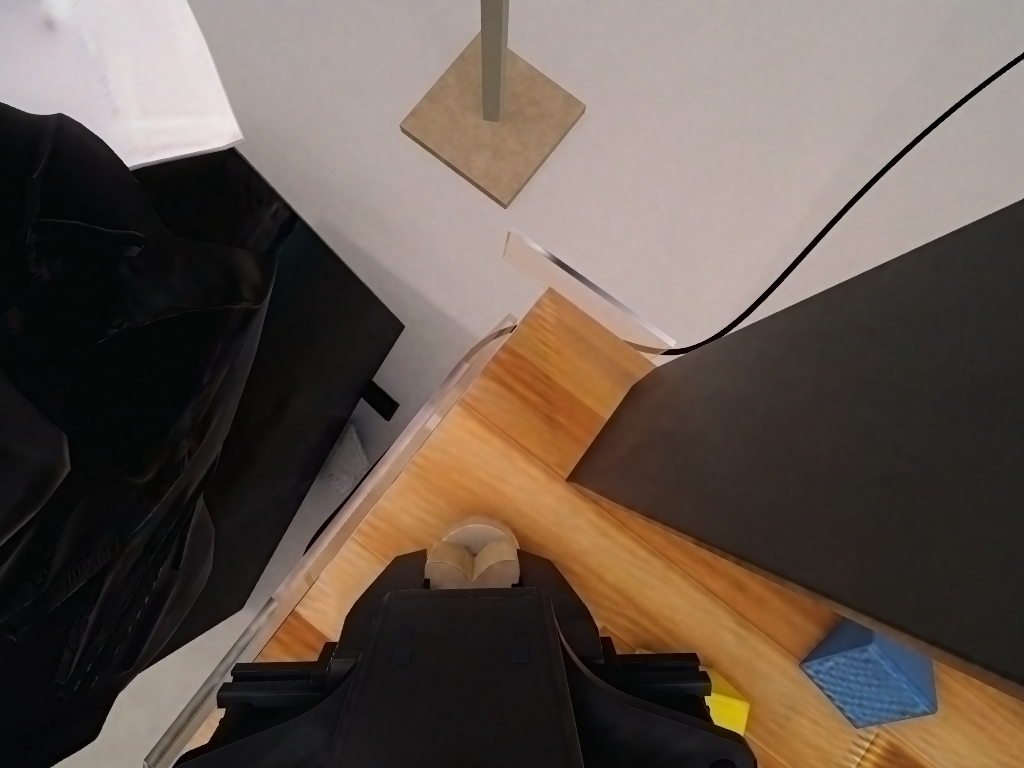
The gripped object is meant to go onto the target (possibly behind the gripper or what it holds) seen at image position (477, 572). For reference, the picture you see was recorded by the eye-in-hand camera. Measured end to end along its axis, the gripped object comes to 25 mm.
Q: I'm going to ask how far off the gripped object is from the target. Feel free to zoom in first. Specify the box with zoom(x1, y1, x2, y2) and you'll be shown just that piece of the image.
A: zoom(370, 500, 570, 700)
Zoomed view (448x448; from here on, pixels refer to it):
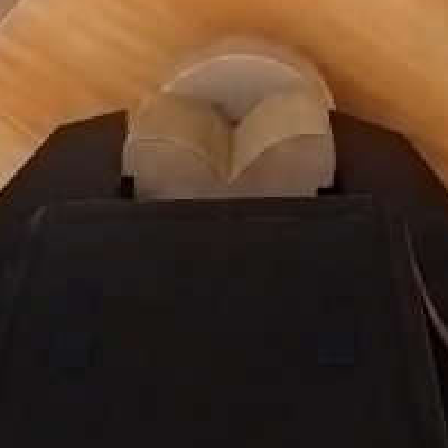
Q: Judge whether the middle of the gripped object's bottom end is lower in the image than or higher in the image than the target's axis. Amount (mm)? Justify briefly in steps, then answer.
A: Leading end at [235, 182], target at [239, 162]
Gap along the axis ≈ 3.7 mm
Pushed straight on, it lands at [235, 176]
Its miss has a component of 13.9 px toward the bottom of the picture
Scale that way ≈ 7.65 px/mm
Offset = 13.9 / 7.65 = 1.8 mm
So: Lower, 1.8 mm
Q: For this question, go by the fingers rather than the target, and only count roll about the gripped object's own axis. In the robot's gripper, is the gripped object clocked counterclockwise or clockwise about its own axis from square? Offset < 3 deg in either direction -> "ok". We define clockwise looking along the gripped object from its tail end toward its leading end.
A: ok
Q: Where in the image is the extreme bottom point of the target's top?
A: [238, 274]
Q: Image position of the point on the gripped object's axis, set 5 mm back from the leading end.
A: [234, 193]
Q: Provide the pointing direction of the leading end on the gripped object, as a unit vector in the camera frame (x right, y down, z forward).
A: [-0.04, 0.06, 1.00]
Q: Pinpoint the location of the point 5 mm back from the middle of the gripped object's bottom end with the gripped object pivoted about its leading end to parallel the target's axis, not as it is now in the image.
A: [234, 190]
